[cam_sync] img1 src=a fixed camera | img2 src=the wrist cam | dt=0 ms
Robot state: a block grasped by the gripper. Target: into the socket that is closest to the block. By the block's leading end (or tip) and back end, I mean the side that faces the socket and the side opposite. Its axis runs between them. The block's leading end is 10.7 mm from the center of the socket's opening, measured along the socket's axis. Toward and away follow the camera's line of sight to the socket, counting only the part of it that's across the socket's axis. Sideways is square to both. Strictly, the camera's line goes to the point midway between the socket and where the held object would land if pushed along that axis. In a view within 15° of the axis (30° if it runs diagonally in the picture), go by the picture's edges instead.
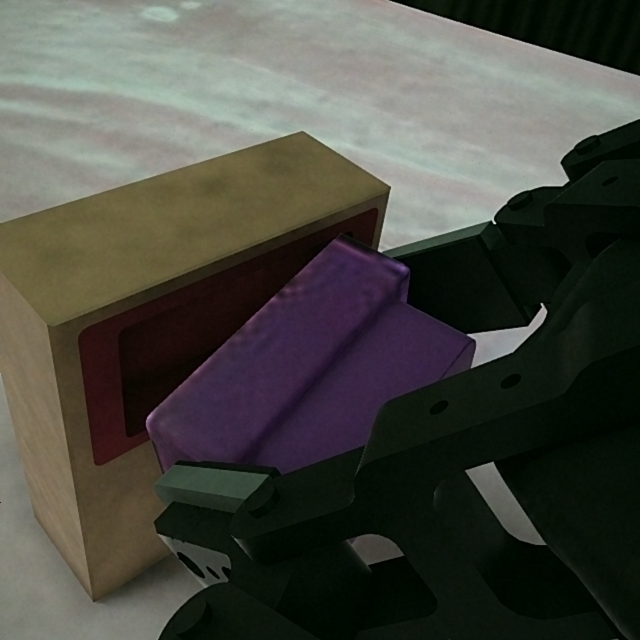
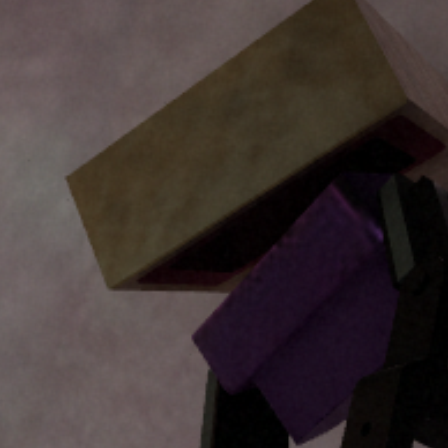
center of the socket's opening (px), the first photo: (245, 330)
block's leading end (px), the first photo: (259, 360)
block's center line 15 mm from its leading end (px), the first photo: (313, 393)
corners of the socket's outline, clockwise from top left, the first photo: (117, 331), (354, 229), (336, 329), (126, 440)
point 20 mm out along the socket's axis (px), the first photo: (301, 380)
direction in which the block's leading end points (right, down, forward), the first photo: [-0.80, -0.45, 0.39]
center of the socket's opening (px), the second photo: (295, 213)
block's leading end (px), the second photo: (296, 256)
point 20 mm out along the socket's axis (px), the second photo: (326, 280)
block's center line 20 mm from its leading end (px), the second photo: (340, 317)
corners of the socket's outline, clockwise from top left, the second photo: (165, 268), (376, 136), (418, 160), (232, 273)
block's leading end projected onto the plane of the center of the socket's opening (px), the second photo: (279, 220)
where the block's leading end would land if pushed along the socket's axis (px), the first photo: (229, 333)
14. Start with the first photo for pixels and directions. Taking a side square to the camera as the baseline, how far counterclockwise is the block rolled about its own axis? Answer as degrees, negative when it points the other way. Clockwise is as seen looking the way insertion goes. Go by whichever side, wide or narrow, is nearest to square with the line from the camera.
-28.7
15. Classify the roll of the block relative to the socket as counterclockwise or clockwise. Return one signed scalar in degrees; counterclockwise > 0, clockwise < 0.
11.0
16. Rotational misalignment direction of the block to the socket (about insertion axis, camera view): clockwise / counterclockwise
counterclockwise
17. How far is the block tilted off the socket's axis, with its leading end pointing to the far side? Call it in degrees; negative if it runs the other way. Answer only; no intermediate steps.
-6.6
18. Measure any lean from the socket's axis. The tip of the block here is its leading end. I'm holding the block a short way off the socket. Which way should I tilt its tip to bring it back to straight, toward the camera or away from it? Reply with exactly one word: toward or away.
away
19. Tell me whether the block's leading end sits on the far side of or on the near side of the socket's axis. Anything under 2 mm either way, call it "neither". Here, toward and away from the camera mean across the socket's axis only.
near side
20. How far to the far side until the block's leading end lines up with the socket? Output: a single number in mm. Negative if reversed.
3.6
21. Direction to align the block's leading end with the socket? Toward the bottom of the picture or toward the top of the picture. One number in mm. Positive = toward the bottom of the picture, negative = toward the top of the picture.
-3.0
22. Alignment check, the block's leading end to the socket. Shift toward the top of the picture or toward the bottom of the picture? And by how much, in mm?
up, 3.0 mm
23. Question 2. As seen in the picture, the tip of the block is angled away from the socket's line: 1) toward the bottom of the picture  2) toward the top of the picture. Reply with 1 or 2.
1
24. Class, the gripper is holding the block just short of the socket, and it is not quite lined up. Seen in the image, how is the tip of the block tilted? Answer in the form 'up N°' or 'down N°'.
down 9.8°
